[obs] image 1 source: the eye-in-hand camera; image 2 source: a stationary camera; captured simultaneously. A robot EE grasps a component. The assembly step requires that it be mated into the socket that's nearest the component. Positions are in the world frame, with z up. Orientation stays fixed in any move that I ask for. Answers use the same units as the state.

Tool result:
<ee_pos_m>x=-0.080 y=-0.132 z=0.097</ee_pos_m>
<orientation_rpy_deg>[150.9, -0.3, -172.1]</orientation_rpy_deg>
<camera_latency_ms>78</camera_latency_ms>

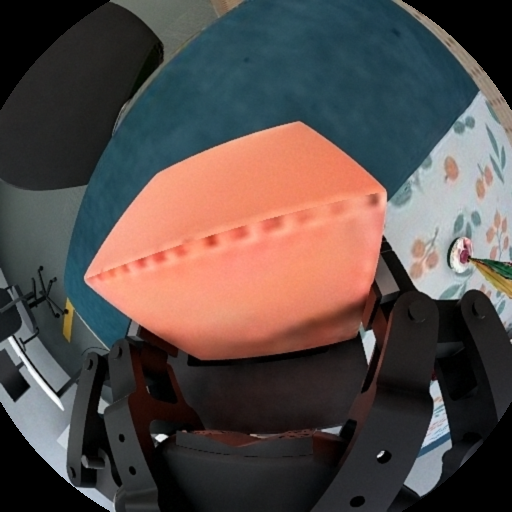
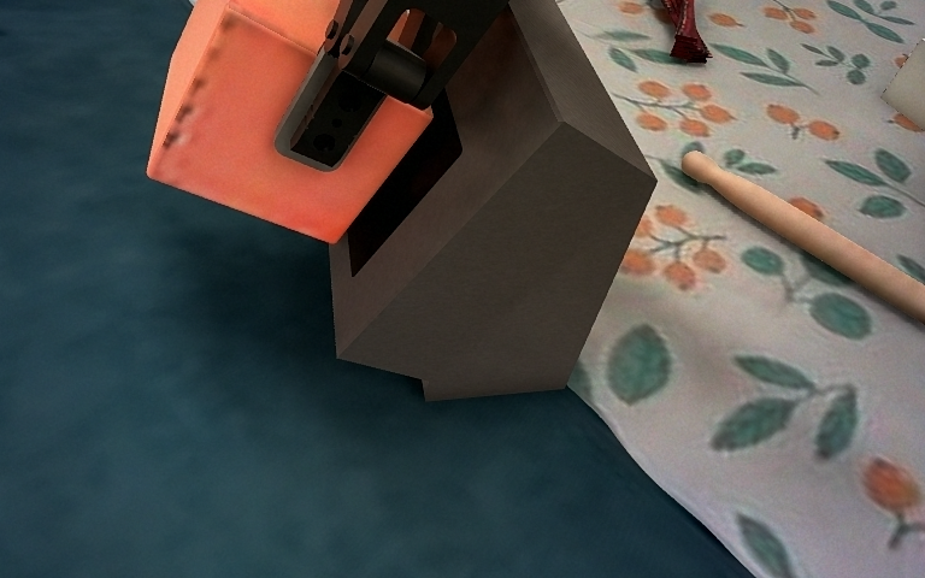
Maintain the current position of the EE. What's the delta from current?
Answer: x=0.000 y=0.000 z=0.000
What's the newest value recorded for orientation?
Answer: [150.9, -0.3, -172.1]
